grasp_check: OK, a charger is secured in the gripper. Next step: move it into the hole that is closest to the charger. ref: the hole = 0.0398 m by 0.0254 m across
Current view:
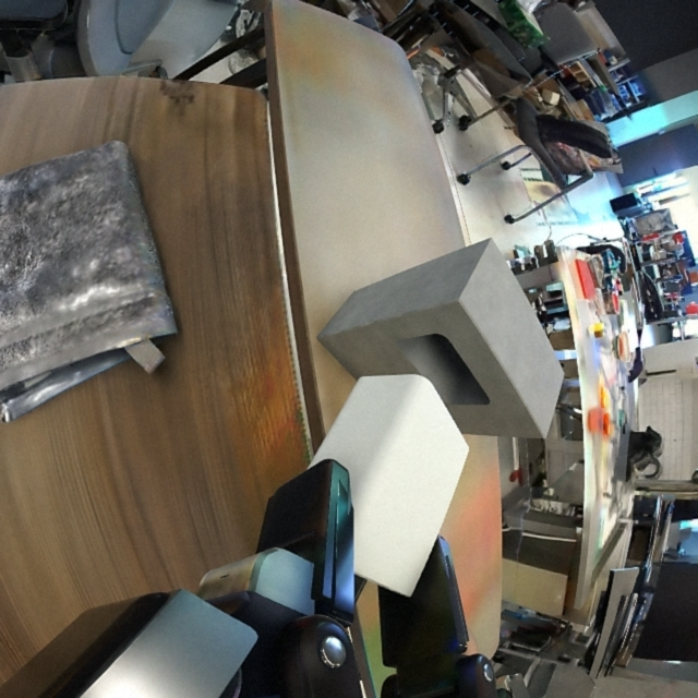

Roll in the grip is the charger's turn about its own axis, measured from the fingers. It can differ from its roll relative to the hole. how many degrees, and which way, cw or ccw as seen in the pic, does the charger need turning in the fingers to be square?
10.5° ccw
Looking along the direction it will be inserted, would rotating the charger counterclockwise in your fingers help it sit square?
Yes
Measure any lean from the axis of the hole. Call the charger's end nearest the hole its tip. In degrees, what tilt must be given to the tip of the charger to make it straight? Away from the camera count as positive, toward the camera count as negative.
-4.1°
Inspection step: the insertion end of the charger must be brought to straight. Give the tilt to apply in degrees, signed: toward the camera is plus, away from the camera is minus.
4.1°
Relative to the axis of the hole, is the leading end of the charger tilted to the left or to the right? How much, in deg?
Left, 5.7 deg
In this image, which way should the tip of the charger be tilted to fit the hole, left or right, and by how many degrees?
Right, 5.7 degrees
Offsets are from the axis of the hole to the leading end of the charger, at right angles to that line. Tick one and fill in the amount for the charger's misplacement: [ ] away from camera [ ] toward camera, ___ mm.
Toward camera, 21.1 mm
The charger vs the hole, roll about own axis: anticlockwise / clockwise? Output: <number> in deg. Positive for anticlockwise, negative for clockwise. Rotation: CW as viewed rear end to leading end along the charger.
-9.8
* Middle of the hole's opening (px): (444, 373)
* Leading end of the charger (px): (418, 415)
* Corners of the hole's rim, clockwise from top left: (393, 341), (442, 331), (494, 404), (445, 404)
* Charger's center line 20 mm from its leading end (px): (391, 475)
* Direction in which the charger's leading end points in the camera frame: [0.44, -0.72, 0.54]
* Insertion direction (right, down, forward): [0.53, -0.71, 0.45]
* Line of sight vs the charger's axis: 62.0 deg
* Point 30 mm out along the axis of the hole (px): (409, 437)
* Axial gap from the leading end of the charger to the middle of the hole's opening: 30.3 mm
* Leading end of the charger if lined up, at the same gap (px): (408, 438)
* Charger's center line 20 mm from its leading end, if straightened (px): (384, 473)
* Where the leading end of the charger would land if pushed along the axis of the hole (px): (457, 342)
